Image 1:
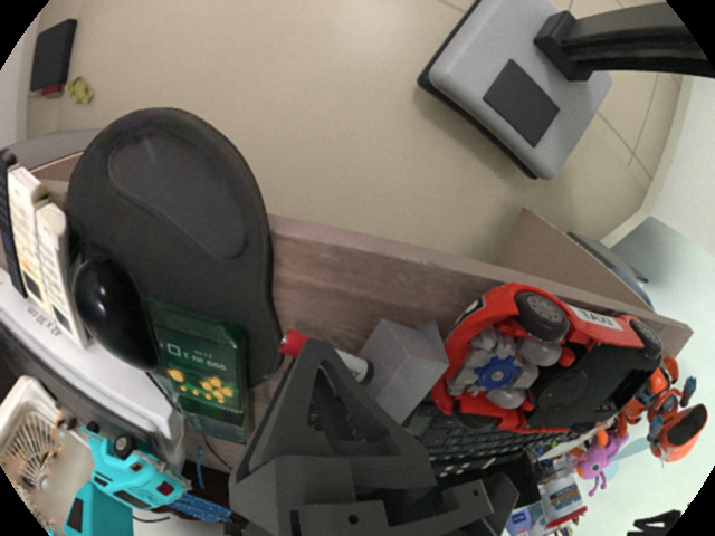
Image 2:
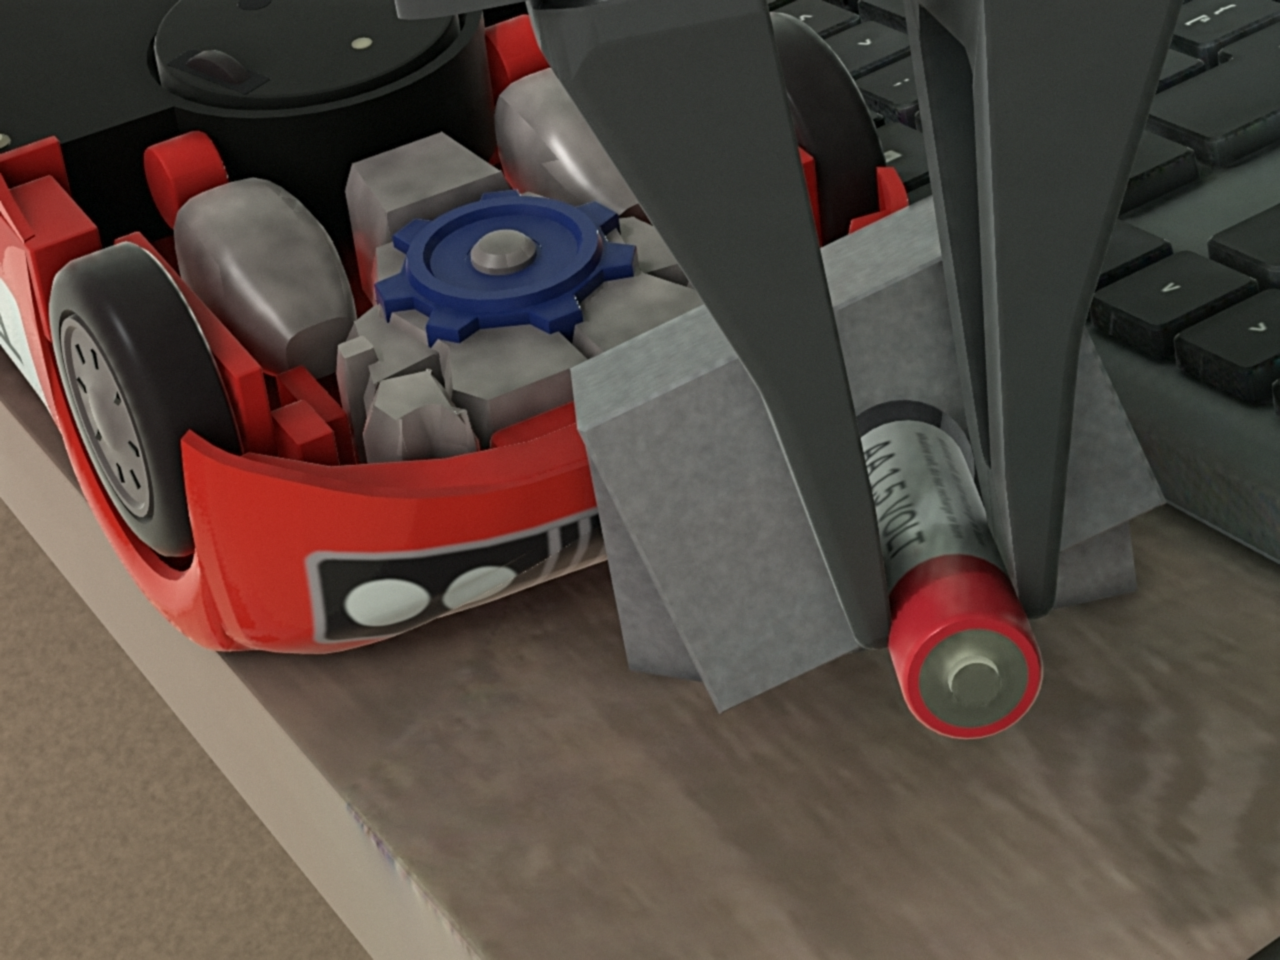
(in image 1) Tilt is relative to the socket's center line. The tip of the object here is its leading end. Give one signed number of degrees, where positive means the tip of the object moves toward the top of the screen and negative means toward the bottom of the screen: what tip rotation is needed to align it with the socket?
8

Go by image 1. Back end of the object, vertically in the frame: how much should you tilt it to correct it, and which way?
8°, down

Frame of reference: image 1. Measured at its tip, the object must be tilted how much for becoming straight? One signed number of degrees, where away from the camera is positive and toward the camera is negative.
+7°
